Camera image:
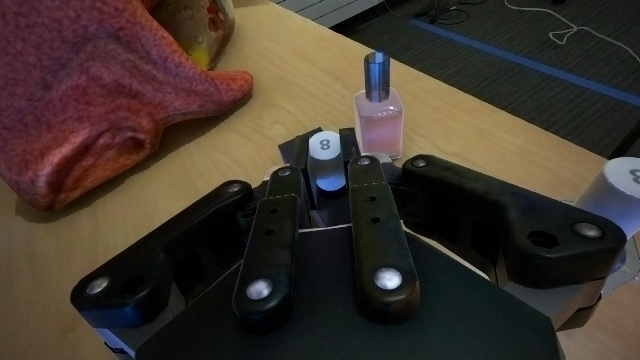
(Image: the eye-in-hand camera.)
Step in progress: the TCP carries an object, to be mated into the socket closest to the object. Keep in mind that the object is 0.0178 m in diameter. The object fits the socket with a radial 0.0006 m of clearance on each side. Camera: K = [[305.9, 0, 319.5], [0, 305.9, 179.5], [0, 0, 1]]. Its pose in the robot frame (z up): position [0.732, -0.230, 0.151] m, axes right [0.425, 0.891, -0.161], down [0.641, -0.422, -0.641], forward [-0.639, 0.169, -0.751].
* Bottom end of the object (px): x=331, y=176
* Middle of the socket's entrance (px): x=334, y=185
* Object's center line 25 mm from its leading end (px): x=325, y=148
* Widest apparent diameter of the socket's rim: 36 px
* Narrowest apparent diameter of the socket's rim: 27 px
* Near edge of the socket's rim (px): x=336, y=199
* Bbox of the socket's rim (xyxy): [316, 172, 351, 199]
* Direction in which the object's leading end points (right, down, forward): [0.14, 0.52, 0.84]
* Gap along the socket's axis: 3.5 mm
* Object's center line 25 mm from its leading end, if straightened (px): x=324, y=142
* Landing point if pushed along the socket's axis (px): x=332, y=180

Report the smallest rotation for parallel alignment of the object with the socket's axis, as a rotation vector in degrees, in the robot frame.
[-3, -8, 0]

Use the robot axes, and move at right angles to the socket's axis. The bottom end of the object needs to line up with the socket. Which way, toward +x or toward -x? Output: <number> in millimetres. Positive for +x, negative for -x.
+3.4

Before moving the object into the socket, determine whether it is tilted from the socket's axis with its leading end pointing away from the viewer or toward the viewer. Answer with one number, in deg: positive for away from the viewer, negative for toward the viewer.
+9

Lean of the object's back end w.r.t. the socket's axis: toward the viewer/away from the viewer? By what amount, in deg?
Toward, 9°

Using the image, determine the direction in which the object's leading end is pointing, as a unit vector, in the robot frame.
[-0.15, 0.05, -0.99]

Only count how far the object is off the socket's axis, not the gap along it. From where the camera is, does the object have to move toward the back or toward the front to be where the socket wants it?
front

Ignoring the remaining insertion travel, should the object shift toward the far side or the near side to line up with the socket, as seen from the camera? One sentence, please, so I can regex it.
It should shift toward the near side.
